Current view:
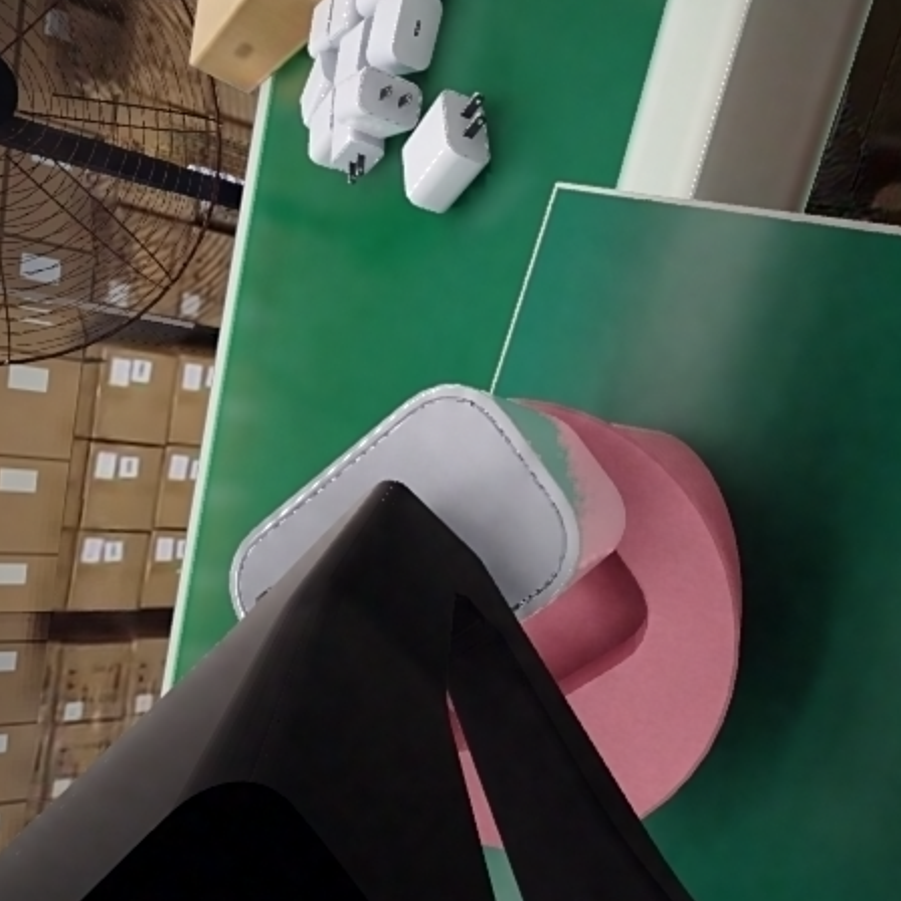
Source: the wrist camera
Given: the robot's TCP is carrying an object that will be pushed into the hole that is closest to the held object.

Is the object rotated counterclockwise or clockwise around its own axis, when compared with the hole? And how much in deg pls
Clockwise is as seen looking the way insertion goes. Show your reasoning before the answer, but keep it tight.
Across its leading end, its midline runs from (451, 468) to (541, 601)
Matched to the hole, that would run from (452, 467) to (540, 602)
So it's rolled about 2° counterclockwise
So: Counterclockwise, 2°

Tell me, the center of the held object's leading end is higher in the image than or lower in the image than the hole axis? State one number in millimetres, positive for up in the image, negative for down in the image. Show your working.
Leading end at (495, 533), hole at (498, 621)
Gap along the axis ≈ 3.5 mm
Pushed straight in, it lands at (499, 531)
Its miss has a component of 89.7 px up in the image
Scale that way ≈ 5.78 px/mm
Offset = 89.7 / 5.78 = 15.5 mm
So: 15.5

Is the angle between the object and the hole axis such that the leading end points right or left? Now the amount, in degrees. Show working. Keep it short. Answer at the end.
Leading end at (495, 533)
10 mm back along its center line: (477, 538)
If it were straight, that would be at (481, 537)
The difference has a component of 4.6 px left
At about 6.25 px/mm, that's 4.6 / 6.25 = 0.7 mm
Its tail end leans asin(0.7 / 10) = 4° that way, so its leading end points right
So: Right, 4°

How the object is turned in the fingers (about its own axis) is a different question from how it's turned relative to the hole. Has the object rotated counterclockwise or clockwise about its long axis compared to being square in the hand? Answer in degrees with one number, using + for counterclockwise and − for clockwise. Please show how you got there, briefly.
Across its leading end, its midline runs from (451, 468) to (541, 601)
Square in the fingers, that would run from (453, 466) to (538, 602)
So it's rolled about 3° counterclockwise
So: 3

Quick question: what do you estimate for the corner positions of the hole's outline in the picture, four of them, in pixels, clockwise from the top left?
(346, 612), (558, 466), (672, 632), (440, 771)

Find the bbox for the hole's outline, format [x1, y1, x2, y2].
[346, 466, 672, 771]

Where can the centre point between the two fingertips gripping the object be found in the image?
(371, 577)

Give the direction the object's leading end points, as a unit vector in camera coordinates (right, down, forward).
[0.35, 0.01, 0.94]

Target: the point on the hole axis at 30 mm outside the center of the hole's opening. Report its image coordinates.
(451, 663)

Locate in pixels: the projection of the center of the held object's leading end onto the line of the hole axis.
(494, 625)
